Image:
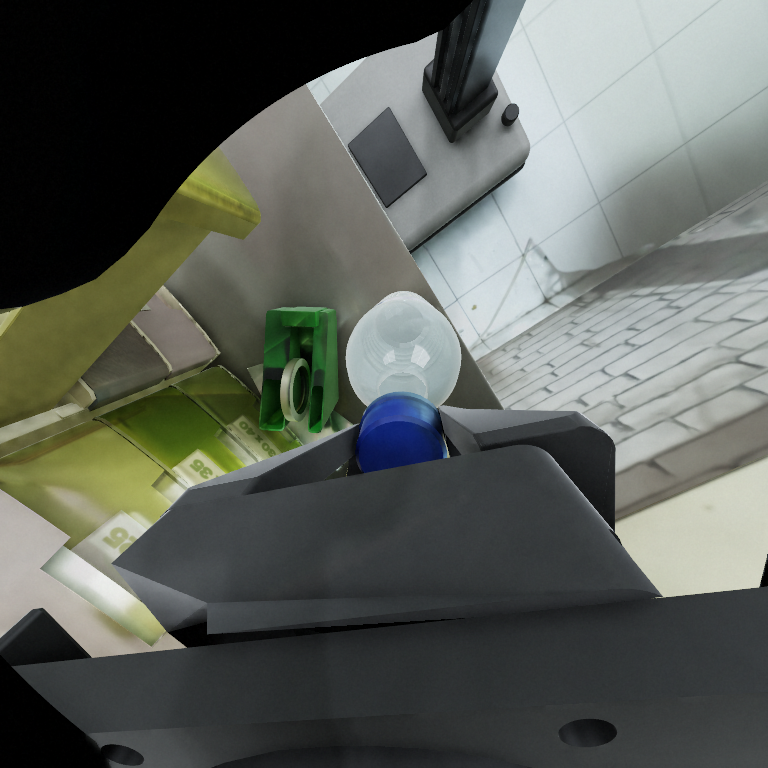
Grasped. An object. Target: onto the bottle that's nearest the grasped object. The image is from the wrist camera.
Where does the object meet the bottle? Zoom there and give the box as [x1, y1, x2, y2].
[310, 360, 470, 520]
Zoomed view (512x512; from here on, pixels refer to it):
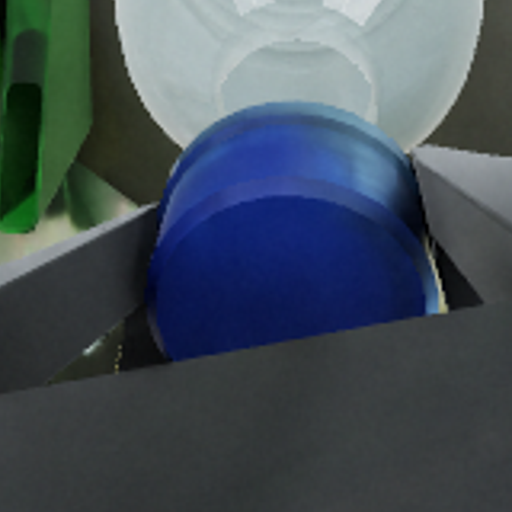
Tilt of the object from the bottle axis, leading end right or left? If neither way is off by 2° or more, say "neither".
neither
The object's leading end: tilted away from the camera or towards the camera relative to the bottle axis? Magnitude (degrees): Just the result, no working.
2° towards
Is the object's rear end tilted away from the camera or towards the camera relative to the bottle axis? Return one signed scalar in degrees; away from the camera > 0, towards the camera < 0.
2
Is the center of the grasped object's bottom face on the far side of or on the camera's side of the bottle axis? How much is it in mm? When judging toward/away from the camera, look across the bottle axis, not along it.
3.1 mm to the far side
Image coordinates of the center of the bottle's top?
(295,116)
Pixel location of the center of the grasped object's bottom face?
(293,223)
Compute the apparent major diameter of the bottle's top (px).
162
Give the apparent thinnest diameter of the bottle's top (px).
148
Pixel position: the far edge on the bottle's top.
(295,189)
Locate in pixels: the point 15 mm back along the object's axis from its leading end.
(290,289)
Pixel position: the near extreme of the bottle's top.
(296,39)
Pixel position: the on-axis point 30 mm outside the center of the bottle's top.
(295,202)
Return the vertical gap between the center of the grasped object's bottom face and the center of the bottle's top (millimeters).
30.1
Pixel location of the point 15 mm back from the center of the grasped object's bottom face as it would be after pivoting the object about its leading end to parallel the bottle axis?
(292,285)
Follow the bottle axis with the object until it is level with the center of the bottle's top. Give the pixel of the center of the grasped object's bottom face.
(294,134)
